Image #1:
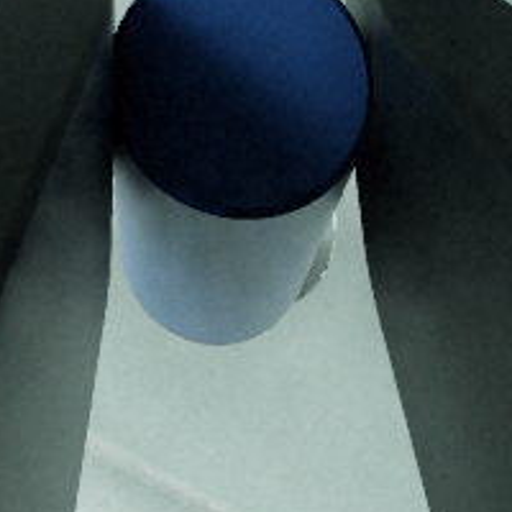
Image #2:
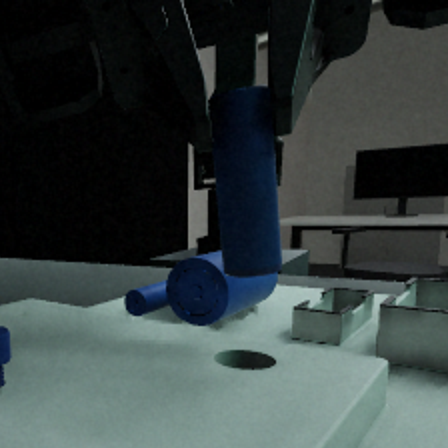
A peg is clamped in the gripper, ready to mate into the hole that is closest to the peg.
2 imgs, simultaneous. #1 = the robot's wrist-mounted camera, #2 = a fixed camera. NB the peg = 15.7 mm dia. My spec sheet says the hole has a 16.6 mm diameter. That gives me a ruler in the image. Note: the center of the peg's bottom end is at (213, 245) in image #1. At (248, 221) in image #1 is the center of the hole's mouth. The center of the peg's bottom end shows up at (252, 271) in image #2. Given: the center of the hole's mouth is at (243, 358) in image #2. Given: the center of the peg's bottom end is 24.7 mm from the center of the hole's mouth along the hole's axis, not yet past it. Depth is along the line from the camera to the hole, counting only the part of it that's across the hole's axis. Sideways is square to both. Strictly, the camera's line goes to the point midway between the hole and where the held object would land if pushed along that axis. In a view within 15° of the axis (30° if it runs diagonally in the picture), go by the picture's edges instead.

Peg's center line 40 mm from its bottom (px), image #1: (234, 118)
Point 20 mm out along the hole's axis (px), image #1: (236, 186)
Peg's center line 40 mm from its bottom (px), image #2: (241, 127)
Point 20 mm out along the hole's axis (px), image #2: (245, 290)
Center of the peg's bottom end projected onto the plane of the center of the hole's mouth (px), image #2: (249, 353)
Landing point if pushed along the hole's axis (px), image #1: (231, 281)

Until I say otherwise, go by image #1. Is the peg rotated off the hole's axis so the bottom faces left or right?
Left

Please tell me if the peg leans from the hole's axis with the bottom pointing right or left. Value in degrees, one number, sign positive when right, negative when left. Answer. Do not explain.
-6.1

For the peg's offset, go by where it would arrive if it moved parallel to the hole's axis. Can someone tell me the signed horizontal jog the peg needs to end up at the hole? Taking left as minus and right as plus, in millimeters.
+1.9 mm

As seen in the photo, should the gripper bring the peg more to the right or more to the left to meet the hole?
It should bring it more to the right.

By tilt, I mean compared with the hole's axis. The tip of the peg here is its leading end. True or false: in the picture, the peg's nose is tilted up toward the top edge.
False

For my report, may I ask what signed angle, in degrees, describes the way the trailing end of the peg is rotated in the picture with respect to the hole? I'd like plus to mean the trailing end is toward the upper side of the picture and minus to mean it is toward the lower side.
+3.1°

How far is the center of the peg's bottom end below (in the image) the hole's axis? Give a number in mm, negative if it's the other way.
+5.5
